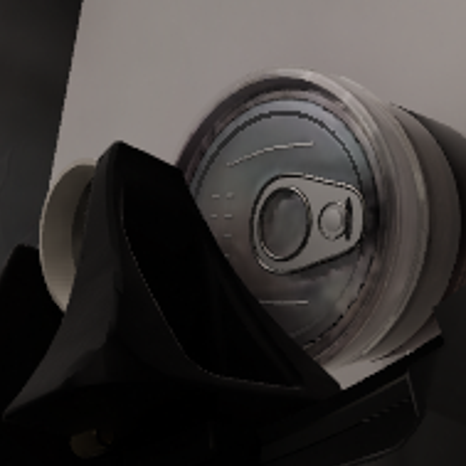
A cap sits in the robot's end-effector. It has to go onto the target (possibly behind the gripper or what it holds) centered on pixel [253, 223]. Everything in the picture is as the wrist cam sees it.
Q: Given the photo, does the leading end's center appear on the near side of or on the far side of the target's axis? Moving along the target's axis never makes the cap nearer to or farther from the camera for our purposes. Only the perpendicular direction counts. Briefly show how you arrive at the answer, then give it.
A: Leading end at (117, 239), target at (253, 223)
Gap along the axis ≈ 14.0 mm
Pushed straight on, it lands at (161, 244)
Its miss has a component of 87.4 px to the far side
Scale that way ≈ 2.73 px/mm
Offset = 87.4 / 2.73 = 32.0 mm
=> far side
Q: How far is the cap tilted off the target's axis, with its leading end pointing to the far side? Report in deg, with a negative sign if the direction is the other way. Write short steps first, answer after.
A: Leading end at (117, 239)
10 mm back along its center line: (85, 239)
If it were straight, that would be at (83, 235)
The difference has a component of 2.2 px to the near side
At about 2.09 px/mm, that's 2.2 / 2.09 = 1.1 mm
Its back end leans asin(1.1 / 10) = 6° that way, so its leading end points to the far side
=> 6
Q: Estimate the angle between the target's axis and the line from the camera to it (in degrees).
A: 44 degrees
